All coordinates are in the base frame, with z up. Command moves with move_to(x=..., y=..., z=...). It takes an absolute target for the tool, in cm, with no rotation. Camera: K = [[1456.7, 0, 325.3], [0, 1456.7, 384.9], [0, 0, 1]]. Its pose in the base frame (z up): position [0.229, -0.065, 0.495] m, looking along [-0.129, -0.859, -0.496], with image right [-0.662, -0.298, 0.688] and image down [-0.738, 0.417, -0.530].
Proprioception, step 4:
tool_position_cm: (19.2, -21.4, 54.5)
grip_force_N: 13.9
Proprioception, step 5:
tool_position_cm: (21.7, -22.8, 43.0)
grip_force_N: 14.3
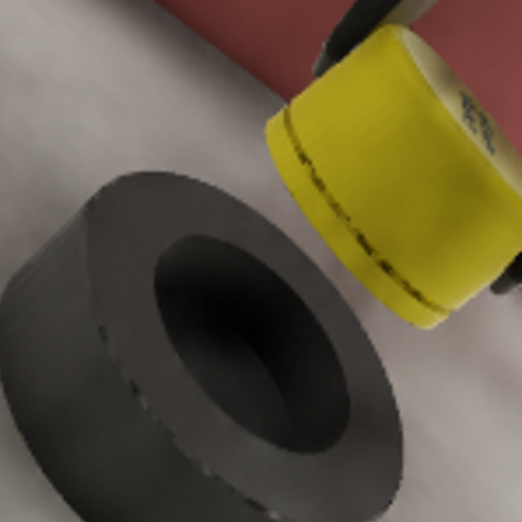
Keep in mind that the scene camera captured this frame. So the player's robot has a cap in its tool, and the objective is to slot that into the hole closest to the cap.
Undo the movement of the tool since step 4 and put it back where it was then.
move_to(x=19.2, y=-21.4, z=54.5)
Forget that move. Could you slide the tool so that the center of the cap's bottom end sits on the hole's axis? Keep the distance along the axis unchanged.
move_to(x=21.3, y=-23.4, z=43.0)
